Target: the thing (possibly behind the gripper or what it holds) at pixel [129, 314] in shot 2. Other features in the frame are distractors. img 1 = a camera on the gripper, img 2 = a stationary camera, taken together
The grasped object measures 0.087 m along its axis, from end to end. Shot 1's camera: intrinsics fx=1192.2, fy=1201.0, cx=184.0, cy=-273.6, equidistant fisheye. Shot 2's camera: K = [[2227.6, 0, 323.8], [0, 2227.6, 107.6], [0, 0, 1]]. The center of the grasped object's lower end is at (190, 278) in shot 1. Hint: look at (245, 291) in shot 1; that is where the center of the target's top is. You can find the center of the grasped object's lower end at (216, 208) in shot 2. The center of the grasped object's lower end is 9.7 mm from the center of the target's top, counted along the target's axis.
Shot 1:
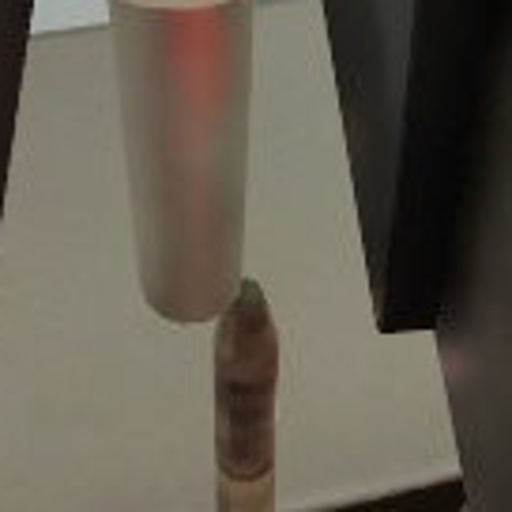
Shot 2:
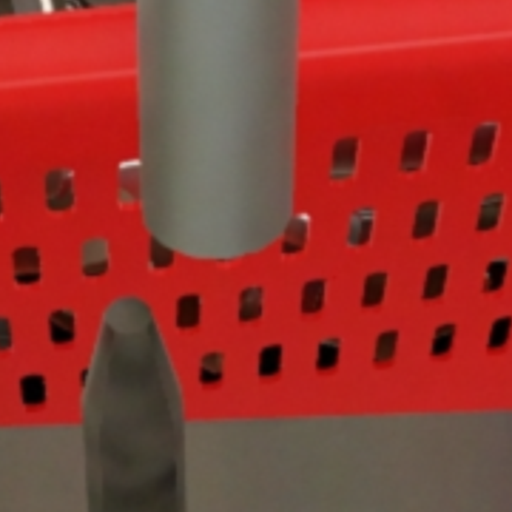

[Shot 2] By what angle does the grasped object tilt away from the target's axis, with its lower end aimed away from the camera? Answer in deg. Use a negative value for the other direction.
-8
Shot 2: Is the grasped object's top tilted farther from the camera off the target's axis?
Yes
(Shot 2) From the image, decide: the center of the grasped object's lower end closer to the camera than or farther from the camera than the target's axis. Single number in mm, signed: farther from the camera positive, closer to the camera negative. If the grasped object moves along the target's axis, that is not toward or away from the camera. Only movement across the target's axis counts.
2.8
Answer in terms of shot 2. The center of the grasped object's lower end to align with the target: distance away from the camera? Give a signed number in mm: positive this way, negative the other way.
-2.8
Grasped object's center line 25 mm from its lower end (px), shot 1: (187, 174)
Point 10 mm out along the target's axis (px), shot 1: (245, 247)
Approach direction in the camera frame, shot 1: [0.04, 0.86, 0.51]
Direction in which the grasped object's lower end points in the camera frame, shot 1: [0.02, 0.78, 0.62]
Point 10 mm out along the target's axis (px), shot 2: (126, 235)
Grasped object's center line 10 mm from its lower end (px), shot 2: (217, 110)
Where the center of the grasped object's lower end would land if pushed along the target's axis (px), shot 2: (216, 285)
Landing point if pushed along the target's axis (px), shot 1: (193, 319)
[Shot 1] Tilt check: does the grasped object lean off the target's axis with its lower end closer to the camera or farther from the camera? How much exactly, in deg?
8° farther
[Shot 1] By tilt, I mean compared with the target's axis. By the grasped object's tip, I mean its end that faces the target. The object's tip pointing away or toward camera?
away
